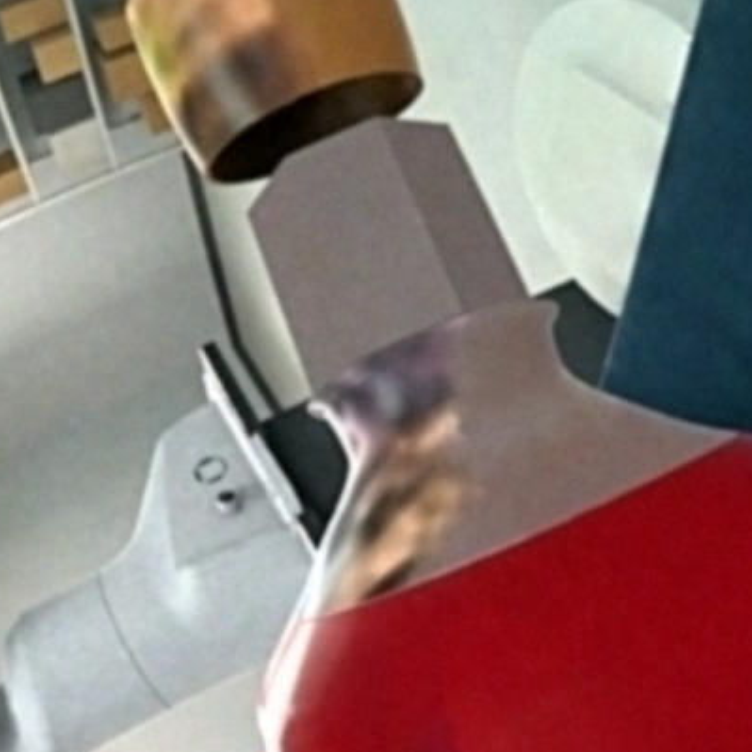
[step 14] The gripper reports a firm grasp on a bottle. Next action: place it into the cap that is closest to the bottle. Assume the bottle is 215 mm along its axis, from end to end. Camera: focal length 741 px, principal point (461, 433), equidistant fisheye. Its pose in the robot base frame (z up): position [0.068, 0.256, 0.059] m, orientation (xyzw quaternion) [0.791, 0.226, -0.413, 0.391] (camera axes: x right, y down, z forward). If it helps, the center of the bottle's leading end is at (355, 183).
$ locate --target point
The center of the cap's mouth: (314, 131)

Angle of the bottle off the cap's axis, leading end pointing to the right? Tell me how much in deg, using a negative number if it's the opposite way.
1

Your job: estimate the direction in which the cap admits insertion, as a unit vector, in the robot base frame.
[-0.76, 0.65, 0.00]

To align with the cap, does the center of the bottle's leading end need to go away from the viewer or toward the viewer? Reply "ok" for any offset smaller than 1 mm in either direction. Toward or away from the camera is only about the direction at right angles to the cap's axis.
away

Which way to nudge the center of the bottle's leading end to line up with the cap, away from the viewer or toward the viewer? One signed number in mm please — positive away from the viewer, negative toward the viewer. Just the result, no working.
3

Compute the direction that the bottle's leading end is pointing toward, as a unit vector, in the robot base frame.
[-0.89, 0.44, -0.11]

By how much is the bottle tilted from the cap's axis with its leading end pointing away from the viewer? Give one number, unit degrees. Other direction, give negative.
16

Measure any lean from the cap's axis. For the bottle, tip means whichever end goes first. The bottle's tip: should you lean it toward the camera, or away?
toward

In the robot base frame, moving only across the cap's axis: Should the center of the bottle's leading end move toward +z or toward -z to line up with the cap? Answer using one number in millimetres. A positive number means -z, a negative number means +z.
-1
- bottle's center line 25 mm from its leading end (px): (441, 389)
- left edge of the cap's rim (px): (212, 179)
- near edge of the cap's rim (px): (298, 98)
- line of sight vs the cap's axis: 73°
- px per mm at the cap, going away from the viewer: 2.4
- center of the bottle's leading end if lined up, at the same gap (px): (342, 195)
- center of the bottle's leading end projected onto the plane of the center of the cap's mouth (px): (325, 117)
